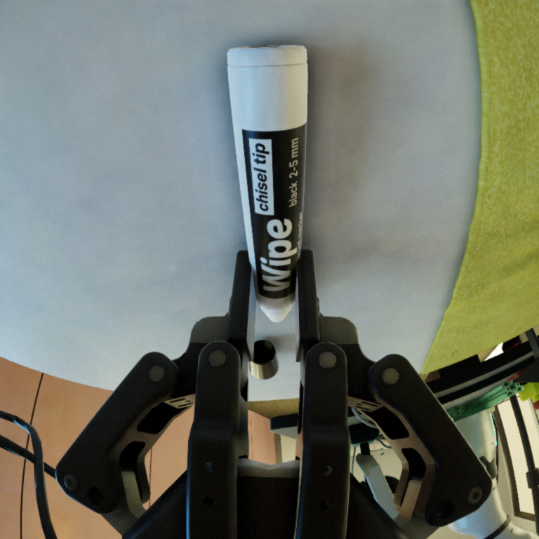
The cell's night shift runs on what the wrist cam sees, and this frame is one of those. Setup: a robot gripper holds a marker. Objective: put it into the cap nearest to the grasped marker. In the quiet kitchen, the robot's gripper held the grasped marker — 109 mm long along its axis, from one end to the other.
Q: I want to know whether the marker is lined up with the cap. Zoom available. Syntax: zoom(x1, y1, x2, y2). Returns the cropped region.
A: zoom(190, 250, 340, 400)
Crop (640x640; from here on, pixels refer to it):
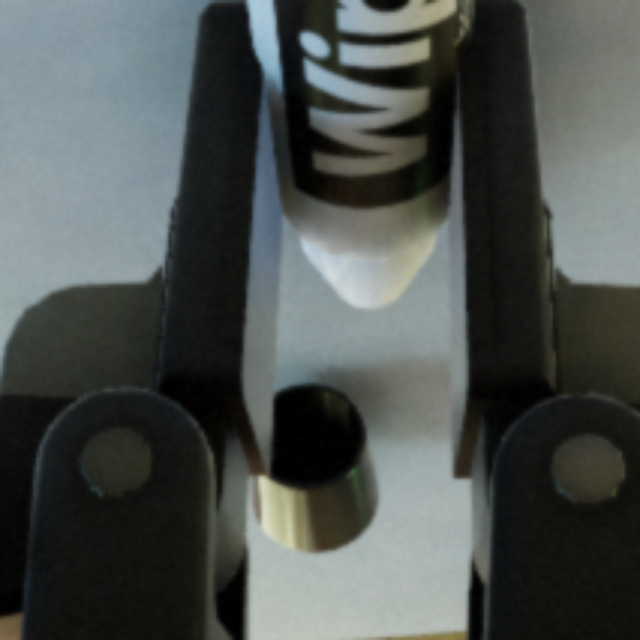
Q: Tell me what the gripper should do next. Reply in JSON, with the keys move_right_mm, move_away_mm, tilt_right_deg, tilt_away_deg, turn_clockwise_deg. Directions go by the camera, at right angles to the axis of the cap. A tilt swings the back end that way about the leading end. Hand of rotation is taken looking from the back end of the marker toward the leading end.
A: {"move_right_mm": -9.0, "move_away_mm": -1.3, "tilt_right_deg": 0, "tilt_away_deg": 0, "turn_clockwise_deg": 0}
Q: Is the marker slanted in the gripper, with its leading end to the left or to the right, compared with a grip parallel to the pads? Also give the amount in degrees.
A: 0°
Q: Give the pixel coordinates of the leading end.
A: (370, 278)
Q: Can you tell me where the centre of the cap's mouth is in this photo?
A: (307, 434)
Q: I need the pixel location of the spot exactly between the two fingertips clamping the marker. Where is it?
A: (365, 60)
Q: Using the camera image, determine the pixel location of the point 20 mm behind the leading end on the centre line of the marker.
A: (366, 169)
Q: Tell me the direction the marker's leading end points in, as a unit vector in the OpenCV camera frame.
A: [0.04, 0.66, 0.75]
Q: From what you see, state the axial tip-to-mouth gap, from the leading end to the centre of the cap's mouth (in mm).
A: 37.5 mm
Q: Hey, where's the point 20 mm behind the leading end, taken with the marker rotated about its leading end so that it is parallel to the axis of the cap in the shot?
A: (368, 168)
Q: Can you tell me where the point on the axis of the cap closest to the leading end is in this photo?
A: (289, 293)
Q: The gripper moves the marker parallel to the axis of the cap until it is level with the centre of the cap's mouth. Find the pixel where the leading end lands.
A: (372, 421)
